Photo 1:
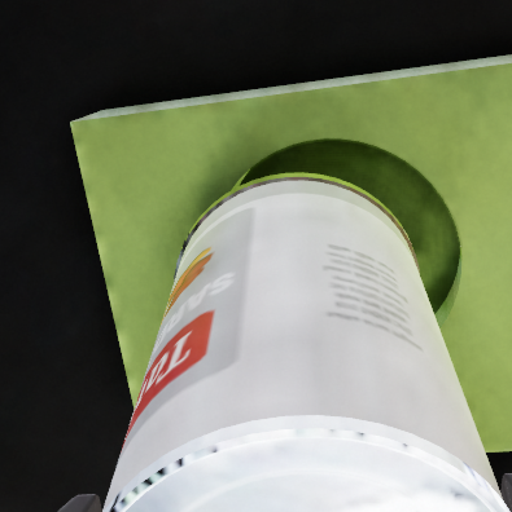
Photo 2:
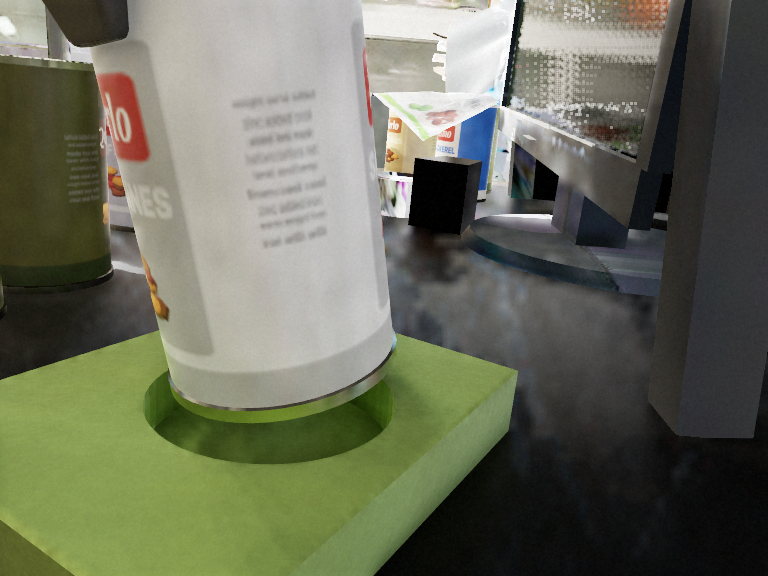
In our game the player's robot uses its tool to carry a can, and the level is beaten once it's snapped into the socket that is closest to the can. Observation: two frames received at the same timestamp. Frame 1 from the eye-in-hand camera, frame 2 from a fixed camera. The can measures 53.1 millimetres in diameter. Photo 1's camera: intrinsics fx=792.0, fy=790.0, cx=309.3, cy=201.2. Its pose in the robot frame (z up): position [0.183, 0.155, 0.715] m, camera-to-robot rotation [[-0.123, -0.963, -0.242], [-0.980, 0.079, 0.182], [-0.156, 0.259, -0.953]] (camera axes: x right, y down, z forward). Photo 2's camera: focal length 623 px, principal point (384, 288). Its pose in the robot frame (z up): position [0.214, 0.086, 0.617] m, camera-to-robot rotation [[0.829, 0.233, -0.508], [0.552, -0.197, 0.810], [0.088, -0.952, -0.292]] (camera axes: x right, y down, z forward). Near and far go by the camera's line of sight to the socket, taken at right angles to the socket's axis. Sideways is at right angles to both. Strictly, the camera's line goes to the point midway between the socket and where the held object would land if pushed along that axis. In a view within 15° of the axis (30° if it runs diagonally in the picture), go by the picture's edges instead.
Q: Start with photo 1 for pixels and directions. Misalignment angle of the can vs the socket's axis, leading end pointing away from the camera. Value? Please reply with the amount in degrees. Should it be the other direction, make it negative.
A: 0
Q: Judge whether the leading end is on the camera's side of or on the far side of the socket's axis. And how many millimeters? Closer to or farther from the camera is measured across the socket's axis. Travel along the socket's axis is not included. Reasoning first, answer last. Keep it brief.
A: Photo 1: leading end at (297, 288), socket at (334, 262)
Photo 2: leading end at (285, 358), socket at (273, 394)
Let g be the gap along the axis, d the offset away from photo 1's camera, and s the offset to the right in photo 1
s ≈ -5.1 mm
In photo 1 it looks 8.2 mm out along the axis: 0.35 g + 0.93 d + 0.04 s = 8.2
In photo 2 it looks 8.6 mm out along the axis: 0.89 g + 0.43 d - 0.15 s = 8.6
Solving: g = 5.4 mm, d = 7.0 mm
Answer: Far side, 7.0 mm
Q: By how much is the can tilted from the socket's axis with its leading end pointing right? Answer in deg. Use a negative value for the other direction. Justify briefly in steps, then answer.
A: Leading end at (297, 288)
50 mm back along its center line: (301, 426)
If it were straight, that would be at (243, 403)
The difference has a component of 62.2 px right
At about 6.32 px/mm, that's 62.2 / 6.32 = 9.8 mm
Its back end leans asin(9.8 / 50) = 11° that way, so its leading end points left
Answer: -11
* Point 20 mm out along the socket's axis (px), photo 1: (321, 295)
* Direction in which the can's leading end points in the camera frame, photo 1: [-0.03, -0.34, 0.94]
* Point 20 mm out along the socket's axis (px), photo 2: (276, 312)
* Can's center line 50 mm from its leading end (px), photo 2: (250, 146)
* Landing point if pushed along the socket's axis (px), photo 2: (284, 378)
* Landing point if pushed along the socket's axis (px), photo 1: (301, 279)
